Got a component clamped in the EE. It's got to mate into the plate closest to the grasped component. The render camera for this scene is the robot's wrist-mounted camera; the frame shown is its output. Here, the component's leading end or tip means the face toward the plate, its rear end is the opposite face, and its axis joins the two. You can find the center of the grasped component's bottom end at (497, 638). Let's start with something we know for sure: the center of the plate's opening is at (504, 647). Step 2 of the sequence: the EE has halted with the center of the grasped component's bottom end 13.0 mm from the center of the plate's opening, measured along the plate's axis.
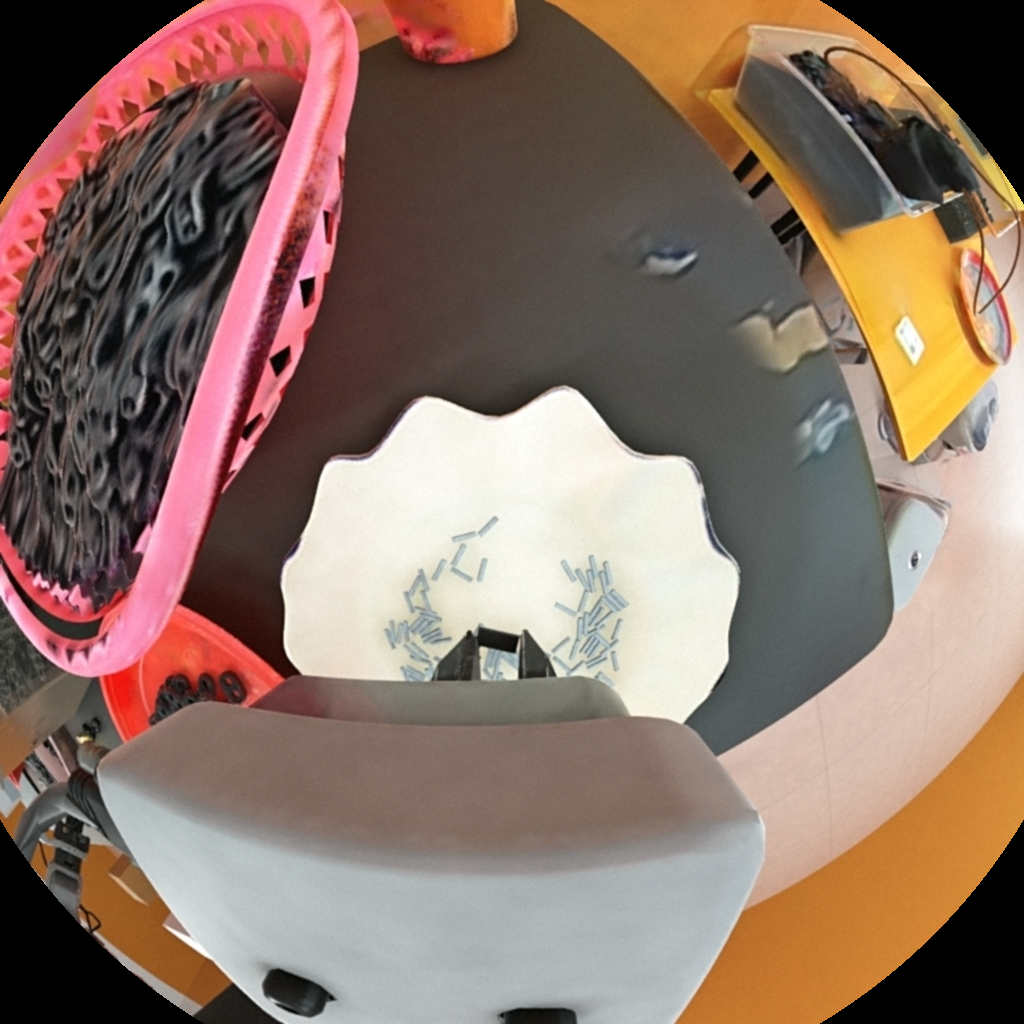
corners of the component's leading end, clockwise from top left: (479, 624), (519, 633), (515, 651), (475, 642)
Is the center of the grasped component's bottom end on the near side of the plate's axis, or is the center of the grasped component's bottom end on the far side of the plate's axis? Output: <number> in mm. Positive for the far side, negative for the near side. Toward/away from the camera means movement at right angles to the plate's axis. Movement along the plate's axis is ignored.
-10.7
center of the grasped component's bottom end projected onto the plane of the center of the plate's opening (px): (500, 622)
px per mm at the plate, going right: 2.5
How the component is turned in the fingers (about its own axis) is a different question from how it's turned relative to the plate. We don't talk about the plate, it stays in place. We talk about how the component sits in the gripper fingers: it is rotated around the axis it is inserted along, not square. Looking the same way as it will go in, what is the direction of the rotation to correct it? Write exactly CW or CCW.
CCW
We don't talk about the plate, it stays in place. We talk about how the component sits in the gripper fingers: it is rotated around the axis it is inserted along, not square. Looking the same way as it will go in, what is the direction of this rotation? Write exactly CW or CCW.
CW
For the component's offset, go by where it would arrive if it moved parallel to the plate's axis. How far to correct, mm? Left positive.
-2.9 mm
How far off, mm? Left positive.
2.9 mm
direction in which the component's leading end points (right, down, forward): [0.02, -0.05, 1.00]
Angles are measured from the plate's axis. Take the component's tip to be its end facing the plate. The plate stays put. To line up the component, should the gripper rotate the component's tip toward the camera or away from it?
Rotate the tip 7° toward the camera.
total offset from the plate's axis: 11.1 mm
